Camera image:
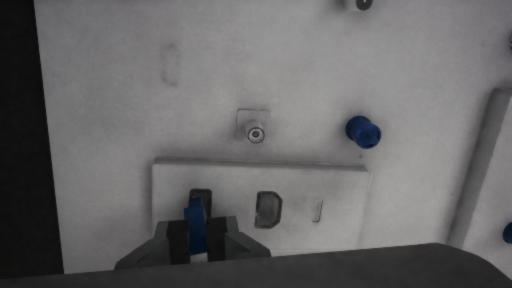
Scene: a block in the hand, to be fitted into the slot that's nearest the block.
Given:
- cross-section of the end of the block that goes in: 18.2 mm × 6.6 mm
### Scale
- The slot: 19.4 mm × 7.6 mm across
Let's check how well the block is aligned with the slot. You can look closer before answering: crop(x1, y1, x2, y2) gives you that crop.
crop(160, 160, 260, 260)
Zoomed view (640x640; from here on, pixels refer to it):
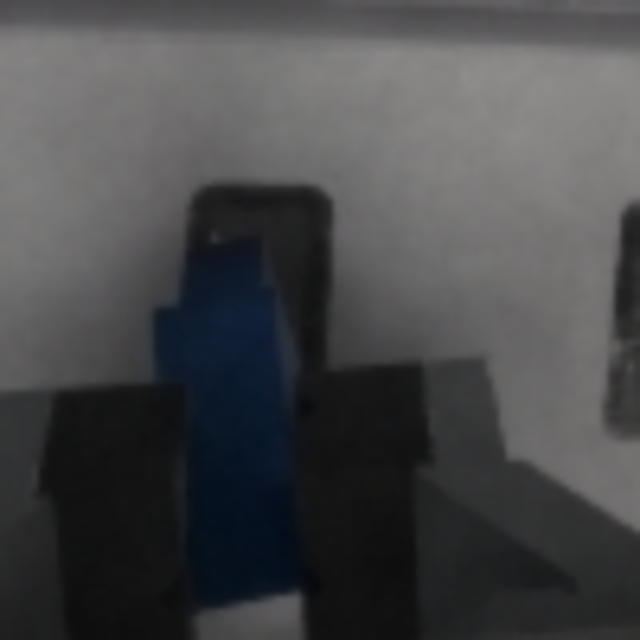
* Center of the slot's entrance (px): (256, 313)
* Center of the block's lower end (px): (249, 329)
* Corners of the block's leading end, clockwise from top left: (182, 249), (262, 231), (313, 406), (237, 423)
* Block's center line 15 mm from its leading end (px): (246, 445)
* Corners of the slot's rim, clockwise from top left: (212, 207), (306, 209), (299, 414), (208, 413)
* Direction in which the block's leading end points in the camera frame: [-0.13, -0.42, 0.90]
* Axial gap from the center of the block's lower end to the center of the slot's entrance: 2.4 mm
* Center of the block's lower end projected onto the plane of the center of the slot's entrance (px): (250, 315)
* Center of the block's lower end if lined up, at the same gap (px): (255, 327)

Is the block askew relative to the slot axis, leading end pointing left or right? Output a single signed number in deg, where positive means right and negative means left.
-2

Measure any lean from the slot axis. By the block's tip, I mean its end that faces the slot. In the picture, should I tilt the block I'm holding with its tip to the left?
No

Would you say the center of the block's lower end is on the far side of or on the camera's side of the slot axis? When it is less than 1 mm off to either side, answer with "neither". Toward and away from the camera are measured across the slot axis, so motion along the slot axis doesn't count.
neither

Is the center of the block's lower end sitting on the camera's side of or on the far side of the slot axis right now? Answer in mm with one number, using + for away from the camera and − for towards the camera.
+0.2

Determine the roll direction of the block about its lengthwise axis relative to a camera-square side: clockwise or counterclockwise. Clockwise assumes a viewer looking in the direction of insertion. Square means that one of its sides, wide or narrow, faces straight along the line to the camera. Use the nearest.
Counterclockwise

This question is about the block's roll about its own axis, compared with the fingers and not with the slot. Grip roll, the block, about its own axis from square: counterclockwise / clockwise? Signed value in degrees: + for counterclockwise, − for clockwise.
+10

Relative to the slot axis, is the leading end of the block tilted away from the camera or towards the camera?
Towards

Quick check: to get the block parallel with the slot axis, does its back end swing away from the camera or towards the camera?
Towards

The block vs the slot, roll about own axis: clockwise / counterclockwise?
Counterclockwise

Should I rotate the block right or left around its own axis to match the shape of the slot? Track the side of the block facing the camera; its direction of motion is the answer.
Right
